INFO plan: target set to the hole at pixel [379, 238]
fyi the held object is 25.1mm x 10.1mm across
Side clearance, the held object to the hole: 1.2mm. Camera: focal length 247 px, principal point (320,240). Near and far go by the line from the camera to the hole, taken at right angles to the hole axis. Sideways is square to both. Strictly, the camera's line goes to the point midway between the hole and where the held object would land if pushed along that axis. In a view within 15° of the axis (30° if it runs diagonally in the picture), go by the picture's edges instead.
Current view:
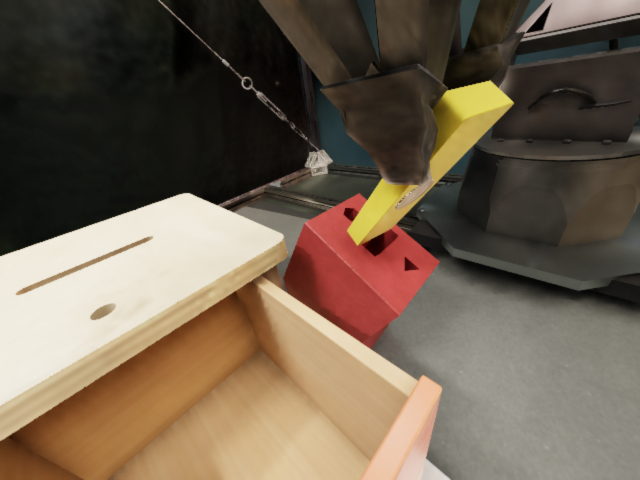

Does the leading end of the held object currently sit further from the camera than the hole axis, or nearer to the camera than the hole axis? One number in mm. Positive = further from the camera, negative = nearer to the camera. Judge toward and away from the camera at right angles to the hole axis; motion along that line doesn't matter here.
-10
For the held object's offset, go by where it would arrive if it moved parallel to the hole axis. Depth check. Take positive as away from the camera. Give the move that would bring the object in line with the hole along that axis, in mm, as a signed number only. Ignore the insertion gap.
+10
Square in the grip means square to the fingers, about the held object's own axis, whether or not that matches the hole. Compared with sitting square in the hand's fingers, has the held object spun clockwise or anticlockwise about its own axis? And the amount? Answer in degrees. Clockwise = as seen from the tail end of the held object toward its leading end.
11° clockwise
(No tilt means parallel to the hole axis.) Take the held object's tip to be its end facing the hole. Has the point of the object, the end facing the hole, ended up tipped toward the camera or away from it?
Away from it
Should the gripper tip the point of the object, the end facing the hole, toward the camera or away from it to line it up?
Toward the camera
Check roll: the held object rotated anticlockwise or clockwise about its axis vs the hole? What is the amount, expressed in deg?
10° clockwise
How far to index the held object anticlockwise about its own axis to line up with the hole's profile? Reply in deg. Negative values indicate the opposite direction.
+10
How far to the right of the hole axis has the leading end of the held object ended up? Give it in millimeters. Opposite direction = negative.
-7
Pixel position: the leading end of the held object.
(369,230)
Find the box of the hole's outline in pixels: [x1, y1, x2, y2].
[358, 222, 399, 257]
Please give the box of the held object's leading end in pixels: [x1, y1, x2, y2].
[345, 215, 391, 247]
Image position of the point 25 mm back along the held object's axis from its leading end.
(391,203)
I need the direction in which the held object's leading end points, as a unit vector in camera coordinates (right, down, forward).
[-0.22, 0.44, 0.87]
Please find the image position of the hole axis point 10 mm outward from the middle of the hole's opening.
(388,227)
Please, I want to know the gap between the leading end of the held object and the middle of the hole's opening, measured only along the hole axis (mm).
9
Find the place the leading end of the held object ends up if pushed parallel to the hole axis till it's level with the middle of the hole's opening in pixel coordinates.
(362,240)
